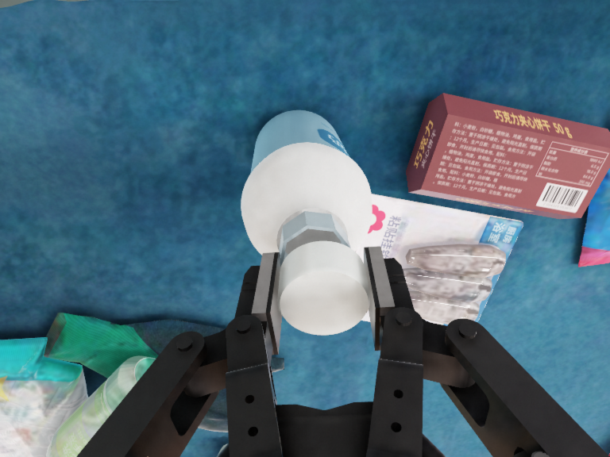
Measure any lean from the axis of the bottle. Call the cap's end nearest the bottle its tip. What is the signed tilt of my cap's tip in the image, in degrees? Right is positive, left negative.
4.8°
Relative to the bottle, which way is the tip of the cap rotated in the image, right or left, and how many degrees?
Right, 4.8 degrees
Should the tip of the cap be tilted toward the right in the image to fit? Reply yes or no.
no
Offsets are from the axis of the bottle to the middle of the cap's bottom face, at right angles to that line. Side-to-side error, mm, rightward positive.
1.9 mm
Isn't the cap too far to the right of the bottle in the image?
Yes
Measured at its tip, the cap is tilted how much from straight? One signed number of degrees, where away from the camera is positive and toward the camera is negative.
-6.0°
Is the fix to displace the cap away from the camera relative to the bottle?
No
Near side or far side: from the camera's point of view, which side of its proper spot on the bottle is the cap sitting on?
Far side
